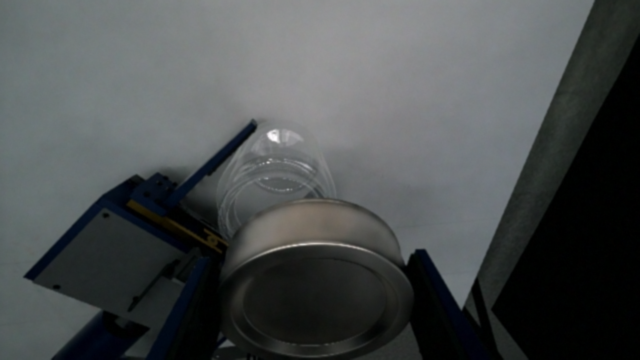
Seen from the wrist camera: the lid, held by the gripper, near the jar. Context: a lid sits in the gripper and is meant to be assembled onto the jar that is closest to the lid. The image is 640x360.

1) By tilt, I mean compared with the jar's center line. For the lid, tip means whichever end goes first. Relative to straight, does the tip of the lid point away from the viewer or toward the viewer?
toward

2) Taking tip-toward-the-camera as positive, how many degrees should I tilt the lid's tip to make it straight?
-2 degrees

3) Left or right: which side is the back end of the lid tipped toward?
Left

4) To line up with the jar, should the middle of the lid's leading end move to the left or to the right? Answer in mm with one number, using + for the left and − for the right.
18

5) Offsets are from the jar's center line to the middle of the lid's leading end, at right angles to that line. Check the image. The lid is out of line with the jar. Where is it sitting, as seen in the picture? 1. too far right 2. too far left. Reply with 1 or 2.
1

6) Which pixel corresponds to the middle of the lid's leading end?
[314, 268]

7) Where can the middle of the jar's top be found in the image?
[276, 226]

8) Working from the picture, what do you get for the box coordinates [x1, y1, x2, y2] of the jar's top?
[218, 176, 331, 266]

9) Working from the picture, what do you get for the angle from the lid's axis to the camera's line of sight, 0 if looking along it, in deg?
50

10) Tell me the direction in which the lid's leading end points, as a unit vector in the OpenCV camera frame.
[-0.04, -0.48, 0.88]

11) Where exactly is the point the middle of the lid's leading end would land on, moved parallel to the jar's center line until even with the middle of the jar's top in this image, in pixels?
[309, 224]

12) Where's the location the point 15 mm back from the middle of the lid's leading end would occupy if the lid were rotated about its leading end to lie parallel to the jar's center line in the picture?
[318, 300]

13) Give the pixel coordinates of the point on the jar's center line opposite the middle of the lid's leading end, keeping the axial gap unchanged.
[272, 272]
